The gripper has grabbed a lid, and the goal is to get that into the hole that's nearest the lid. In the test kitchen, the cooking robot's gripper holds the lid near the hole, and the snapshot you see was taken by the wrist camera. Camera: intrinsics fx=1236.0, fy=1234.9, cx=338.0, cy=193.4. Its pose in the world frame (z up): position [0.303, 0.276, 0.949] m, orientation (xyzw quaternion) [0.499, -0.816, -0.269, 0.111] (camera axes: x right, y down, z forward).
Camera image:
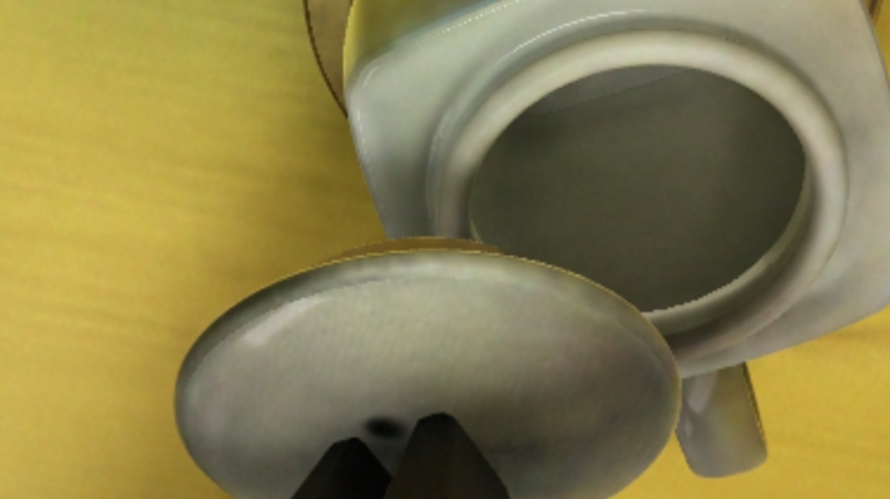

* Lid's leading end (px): (421, 335)
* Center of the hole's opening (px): (640, 219)
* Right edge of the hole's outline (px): (821, 207)
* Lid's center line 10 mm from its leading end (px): (424, 408)
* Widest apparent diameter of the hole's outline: 355 px
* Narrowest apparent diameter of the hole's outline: 282 px
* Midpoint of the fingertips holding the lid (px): (418, 460)
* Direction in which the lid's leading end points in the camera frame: [0.01, -0.73, 0.68]
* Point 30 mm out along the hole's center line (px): (675, 392)
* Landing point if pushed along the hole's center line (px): (424, 275)
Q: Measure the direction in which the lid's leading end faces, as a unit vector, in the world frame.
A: [0.24, -0.05, -0.97]
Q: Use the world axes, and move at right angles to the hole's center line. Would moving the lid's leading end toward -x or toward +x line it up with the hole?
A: -x
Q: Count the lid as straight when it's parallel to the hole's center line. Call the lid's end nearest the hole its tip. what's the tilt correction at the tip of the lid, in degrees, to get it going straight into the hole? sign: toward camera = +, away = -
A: -14°
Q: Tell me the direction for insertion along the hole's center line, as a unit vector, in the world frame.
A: [0.00, 0.00, -1.00]
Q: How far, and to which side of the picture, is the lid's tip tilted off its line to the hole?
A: 2° to the left
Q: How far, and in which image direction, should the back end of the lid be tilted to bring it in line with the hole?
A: 2° to the left
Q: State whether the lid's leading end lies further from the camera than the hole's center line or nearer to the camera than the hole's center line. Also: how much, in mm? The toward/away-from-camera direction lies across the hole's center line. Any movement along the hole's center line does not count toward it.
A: 6.3 mm further
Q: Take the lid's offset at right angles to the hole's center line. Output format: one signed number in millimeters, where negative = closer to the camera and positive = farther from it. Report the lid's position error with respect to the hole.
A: 6.3
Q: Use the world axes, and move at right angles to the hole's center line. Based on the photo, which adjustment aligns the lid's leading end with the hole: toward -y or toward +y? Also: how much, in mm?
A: 26.9 mm -y
